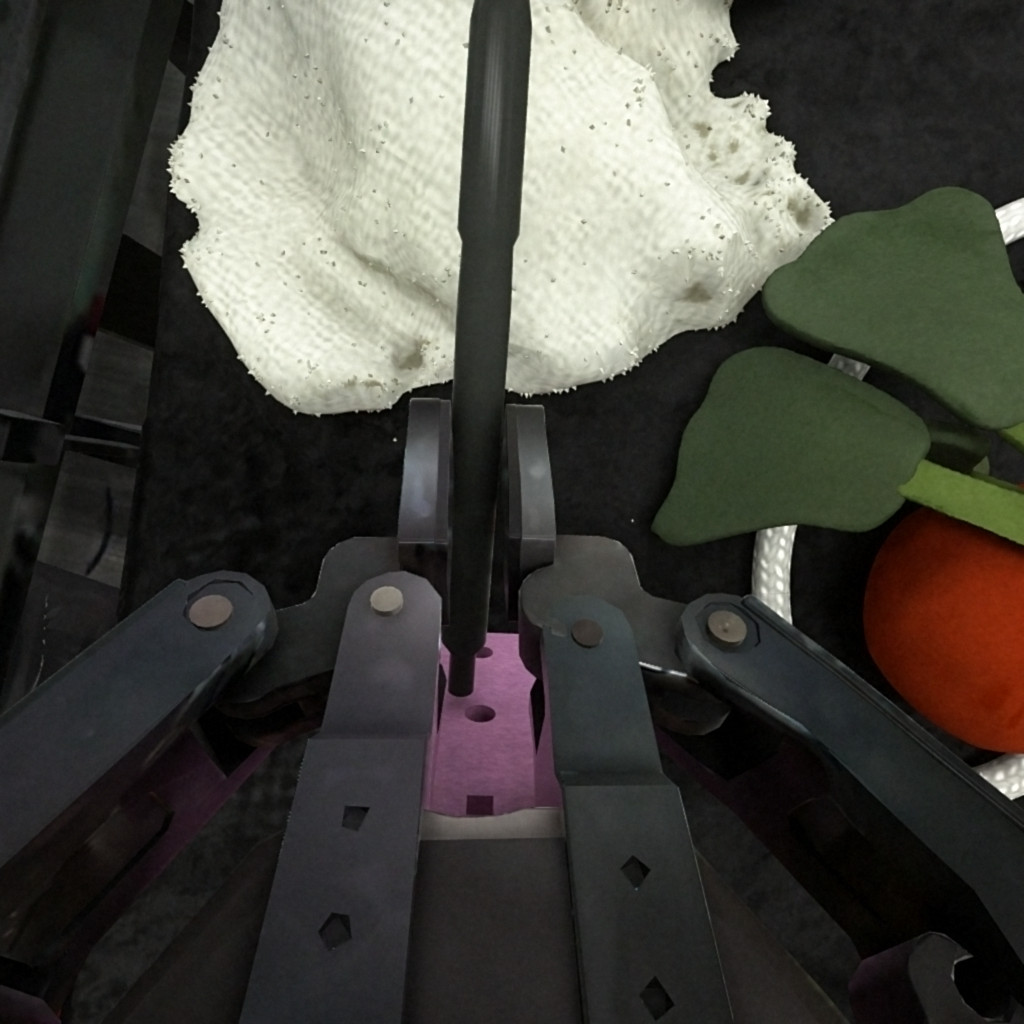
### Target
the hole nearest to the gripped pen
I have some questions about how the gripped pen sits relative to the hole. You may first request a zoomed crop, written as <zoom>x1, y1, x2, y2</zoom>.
<zoom>340, 540, 570, 770</zoom>
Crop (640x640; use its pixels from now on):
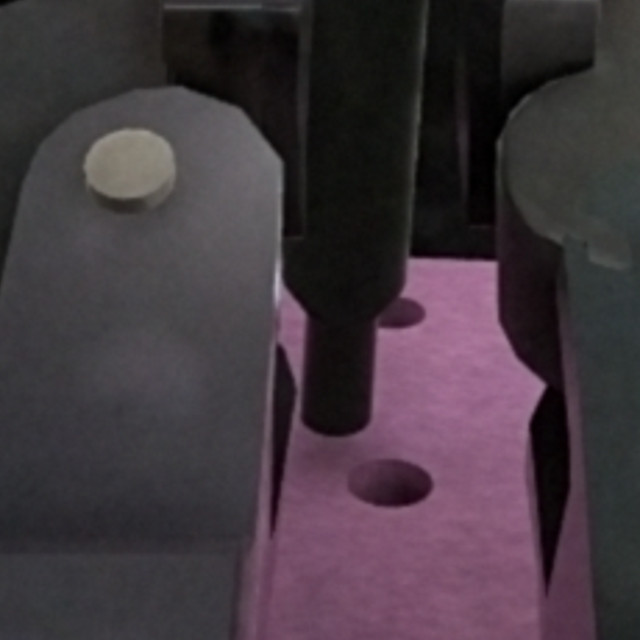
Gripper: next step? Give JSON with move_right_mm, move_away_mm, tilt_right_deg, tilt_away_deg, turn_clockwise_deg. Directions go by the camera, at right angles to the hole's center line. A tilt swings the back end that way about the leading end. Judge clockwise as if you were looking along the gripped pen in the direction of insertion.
{"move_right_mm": 4.8, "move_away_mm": -3.1, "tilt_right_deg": -1, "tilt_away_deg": 5, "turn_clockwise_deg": 0}
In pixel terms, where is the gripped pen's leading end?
(335, 414)
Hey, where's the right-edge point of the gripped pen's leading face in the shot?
(372, 416)
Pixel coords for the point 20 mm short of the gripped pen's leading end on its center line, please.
(348, 200)
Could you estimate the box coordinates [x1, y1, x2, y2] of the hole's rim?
[346, 458, 433, 507]
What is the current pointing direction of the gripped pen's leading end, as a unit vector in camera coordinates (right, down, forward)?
[-0.08, 0.93, 0.35]
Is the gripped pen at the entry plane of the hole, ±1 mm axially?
no
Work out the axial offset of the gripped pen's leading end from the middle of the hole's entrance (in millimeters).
4.1 mm
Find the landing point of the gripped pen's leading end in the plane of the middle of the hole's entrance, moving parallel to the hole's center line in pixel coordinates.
(333, 458)
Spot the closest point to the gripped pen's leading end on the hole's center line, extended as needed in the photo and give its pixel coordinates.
(392, 437)
